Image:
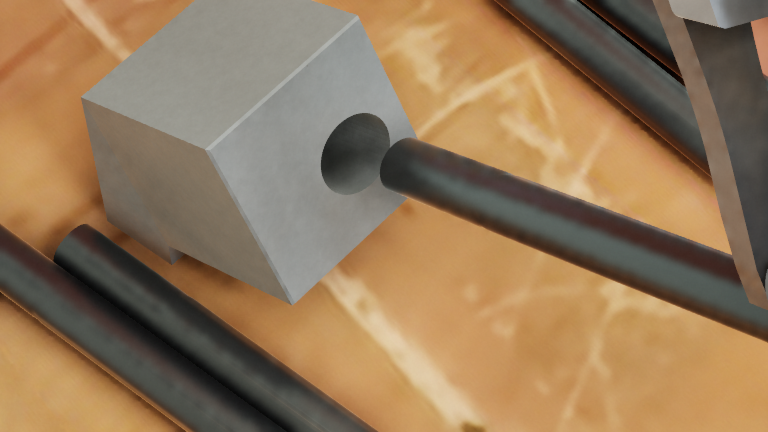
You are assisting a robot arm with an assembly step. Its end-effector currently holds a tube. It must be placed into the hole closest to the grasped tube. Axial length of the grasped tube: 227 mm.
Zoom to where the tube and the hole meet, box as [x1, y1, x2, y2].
[300, 10, 630, 340]
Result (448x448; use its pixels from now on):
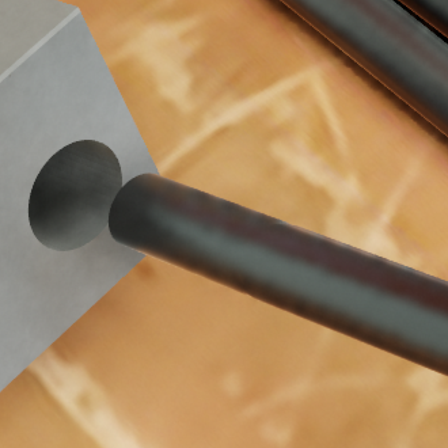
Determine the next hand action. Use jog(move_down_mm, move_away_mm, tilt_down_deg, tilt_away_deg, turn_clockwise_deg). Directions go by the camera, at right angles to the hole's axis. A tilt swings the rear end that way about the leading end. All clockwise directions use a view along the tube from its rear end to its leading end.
jog(1.4, -1.2, 0, 1, 0)
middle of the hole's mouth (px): (75, 195)
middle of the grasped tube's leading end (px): (139, 209)
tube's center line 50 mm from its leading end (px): (384, 303)
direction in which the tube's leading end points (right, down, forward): [-0.62, -0.26, 0.74]
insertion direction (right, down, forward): [-0.63, -0.26, 0.73]
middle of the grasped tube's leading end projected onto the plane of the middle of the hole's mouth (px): (85, 188)
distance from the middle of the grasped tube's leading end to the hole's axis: 1.9 mm
